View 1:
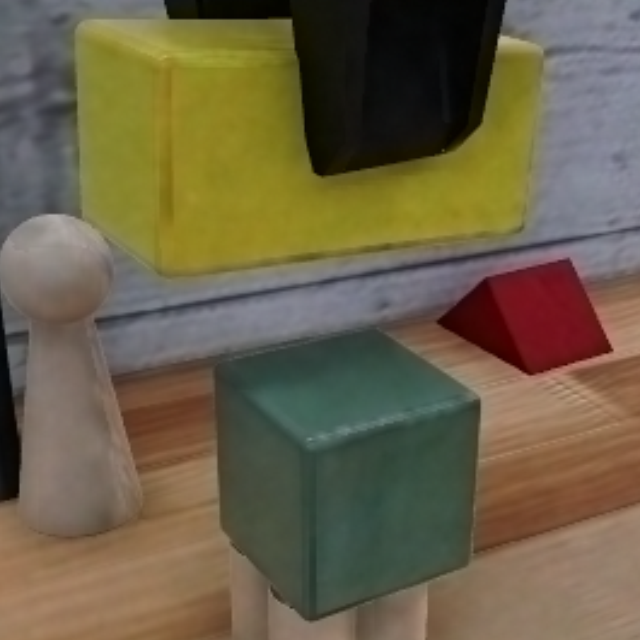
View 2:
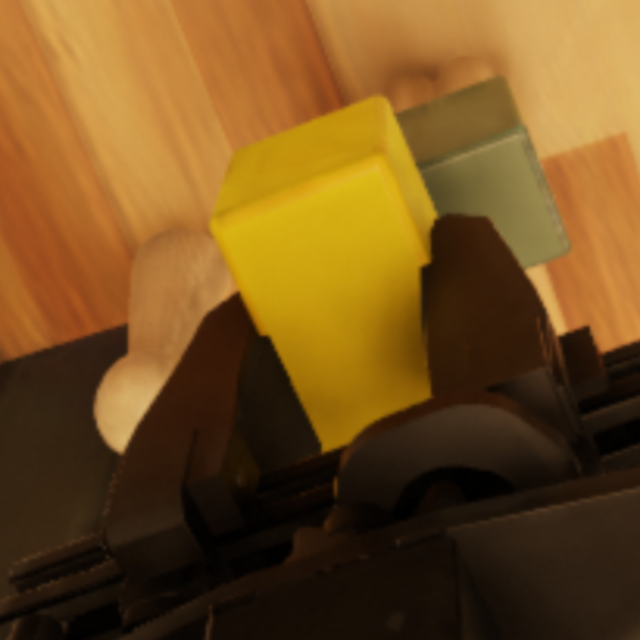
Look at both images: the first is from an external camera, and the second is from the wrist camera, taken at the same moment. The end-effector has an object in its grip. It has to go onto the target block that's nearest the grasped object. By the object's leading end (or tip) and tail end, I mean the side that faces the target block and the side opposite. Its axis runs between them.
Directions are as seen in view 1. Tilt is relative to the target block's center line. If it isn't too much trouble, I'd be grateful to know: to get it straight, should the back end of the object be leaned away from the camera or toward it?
Toward

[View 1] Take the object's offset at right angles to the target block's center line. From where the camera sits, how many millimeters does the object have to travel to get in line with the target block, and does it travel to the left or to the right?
4.8 mm, to the right

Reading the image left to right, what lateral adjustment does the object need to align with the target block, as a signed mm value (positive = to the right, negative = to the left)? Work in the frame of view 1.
+4.8 mm

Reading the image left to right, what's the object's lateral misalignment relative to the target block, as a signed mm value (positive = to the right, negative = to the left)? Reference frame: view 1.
-4.8 mm

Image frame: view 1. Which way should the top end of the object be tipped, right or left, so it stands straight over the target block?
It should be tipped left.

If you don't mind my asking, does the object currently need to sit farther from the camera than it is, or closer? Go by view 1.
closer

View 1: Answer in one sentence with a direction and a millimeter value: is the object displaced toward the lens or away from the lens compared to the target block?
It is displaced 19.3 mm away from the lens.
